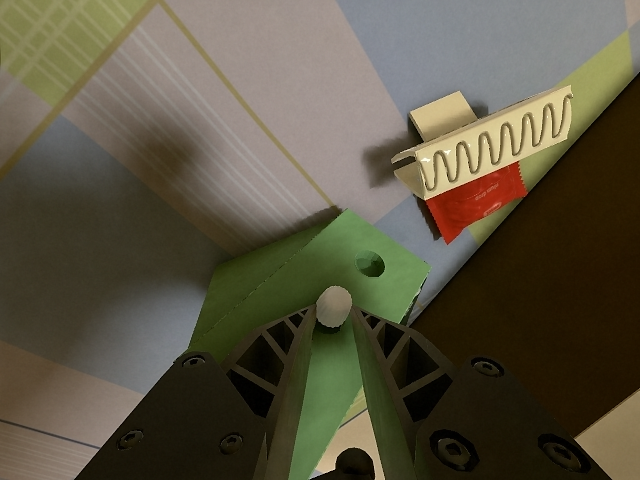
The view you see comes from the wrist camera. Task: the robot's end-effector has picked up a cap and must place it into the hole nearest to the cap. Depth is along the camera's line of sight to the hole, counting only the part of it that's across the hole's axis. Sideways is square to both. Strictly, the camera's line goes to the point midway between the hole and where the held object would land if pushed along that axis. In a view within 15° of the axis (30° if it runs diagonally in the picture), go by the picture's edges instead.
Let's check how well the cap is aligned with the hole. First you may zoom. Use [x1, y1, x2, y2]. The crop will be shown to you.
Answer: [270, 280, 370, 380]
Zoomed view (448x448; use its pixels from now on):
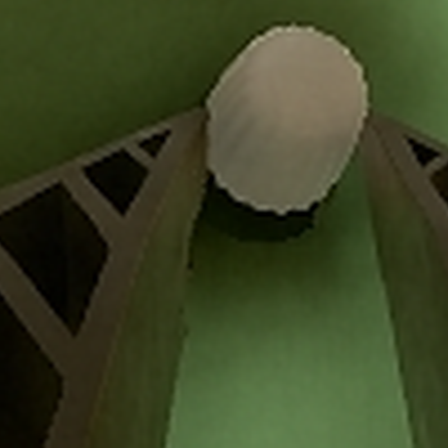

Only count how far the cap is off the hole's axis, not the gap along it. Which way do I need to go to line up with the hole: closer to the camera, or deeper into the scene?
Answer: Closer to the camera.

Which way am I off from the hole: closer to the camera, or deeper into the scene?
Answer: Deeper into the scene.

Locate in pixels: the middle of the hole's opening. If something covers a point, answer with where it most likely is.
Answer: (257, 157)

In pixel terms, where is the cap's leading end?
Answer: (272, 138)

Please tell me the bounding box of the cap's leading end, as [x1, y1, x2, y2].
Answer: [198, 68, 345, 213]

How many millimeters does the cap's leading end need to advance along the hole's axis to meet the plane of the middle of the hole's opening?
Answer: 2.1 mm

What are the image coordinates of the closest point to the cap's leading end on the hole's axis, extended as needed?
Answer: (261, 150)

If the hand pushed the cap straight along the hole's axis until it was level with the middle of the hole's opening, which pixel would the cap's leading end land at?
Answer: (267, 146)

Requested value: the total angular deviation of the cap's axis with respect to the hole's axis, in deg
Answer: 0.9
